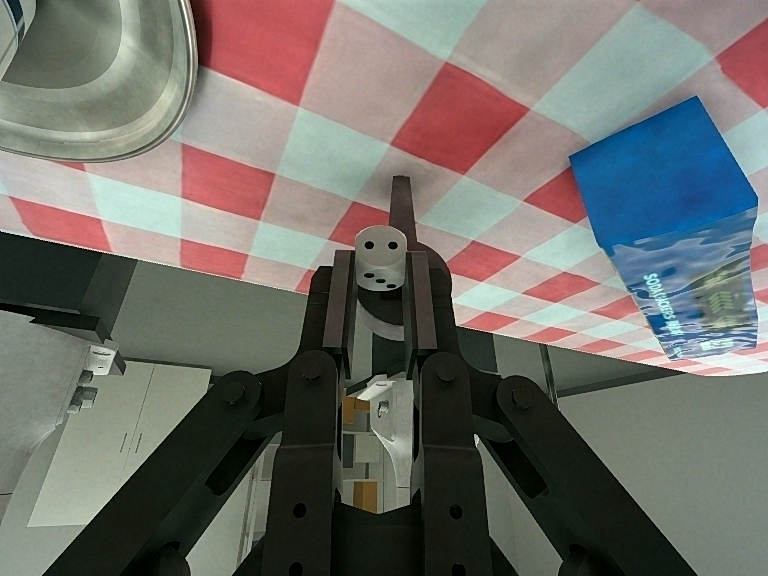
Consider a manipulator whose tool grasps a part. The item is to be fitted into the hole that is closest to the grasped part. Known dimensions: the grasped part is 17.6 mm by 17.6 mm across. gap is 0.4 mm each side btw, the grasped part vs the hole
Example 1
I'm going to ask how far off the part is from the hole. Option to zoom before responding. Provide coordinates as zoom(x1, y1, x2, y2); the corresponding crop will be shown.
zoom(280, 190, 450, 360)
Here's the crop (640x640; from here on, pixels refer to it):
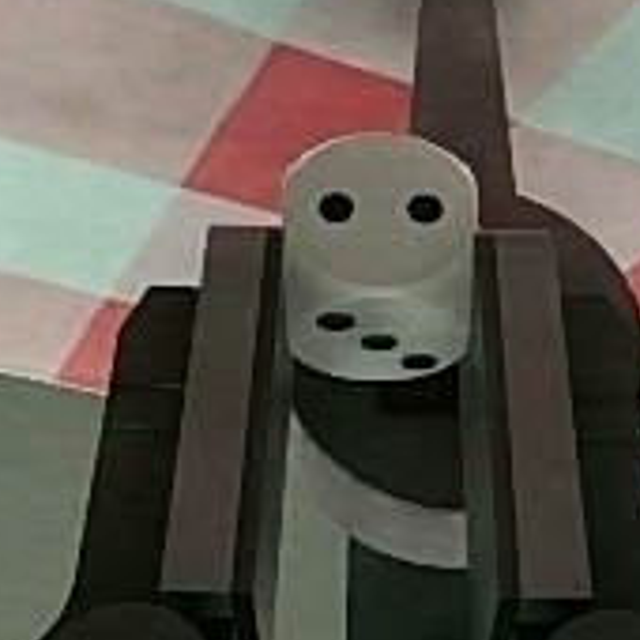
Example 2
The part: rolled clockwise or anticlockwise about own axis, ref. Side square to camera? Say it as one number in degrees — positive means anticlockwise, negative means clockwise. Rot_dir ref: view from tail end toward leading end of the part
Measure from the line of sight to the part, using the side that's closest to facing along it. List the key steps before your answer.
Across its leading end, its midline runs from (289, 305) to (463, 306)
Square to the camera, that would run from (289, 302) to (463, 309)
So it's rolled about 2° anticlockwise
So: 2
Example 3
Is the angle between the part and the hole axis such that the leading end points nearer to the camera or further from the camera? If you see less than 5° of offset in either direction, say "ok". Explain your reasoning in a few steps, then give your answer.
Leading end at (376, 305)
10 mm back along its center line: (378, 253)
If it were straight, that would be at (378, 253)
The difference has a component of 0.3 px nearer to the camera
At about 9.12 px/mm, that's 0.3 / 9.12 = 0.0 mm
Its tail end leans asin(0.0 / 10) = 0° that way
So: ok
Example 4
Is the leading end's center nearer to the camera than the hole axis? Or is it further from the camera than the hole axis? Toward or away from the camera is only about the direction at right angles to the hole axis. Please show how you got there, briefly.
Leading end at (376, 305), hole at (462, 338)
Gap along the axis ≈ 10.5 mm
Pushed straight in, it lands at (374, 354)
Its miss has a component of 25.3 px nearer to the camera
Scale that way ≈ 8.21 px/mm
Offset = 25.3 / 8.21 = 3.1 mm
So: nearer
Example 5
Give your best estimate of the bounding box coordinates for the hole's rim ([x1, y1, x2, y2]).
[375, 263, 549, 417]
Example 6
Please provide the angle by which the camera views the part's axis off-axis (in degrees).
29
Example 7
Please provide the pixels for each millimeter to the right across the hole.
9.3
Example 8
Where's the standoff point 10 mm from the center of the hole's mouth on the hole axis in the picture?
(469, 291)
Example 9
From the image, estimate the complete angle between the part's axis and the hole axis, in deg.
0
